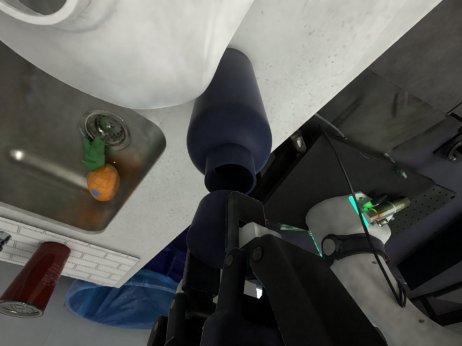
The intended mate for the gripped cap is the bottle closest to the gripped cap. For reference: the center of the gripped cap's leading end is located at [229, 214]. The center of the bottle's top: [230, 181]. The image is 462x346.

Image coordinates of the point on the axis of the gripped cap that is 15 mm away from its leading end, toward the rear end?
[225, 231]
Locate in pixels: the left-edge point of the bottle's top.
[204, 182]
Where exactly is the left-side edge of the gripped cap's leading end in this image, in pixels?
[198, 211]
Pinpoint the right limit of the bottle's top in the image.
[256, 181]
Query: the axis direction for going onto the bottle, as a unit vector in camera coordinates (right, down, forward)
[-0.02, -0.66, 0.75]
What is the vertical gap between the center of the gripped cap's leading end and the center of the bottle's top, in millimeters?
20.2
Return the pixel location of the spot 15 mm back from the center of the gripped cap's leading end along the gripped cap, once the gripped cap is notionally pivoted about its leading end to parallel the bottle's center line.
[229, 233]
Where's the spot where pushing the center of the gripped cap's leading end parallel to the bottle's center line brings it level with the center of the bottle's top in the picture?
[229, 192]
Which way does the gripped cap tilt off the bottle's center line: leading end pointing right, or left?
Right
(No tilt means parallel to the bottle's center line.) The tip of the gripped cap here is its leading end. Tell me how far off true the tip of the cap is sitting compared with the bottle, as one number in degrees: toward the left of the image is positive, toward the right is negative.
-10°
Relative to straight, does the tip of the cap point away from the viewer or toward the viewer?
away
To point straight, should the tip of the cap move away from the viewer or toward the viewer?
toward
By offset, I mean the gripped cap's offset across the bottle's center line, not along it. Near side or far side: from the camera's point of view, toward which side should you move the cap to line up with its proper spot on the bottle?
Near side
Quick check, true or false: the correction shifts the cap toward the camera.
True
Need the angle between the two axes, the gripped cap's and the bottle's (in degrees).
12
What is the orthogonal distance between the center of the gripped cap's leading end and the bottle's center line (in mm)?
10.4
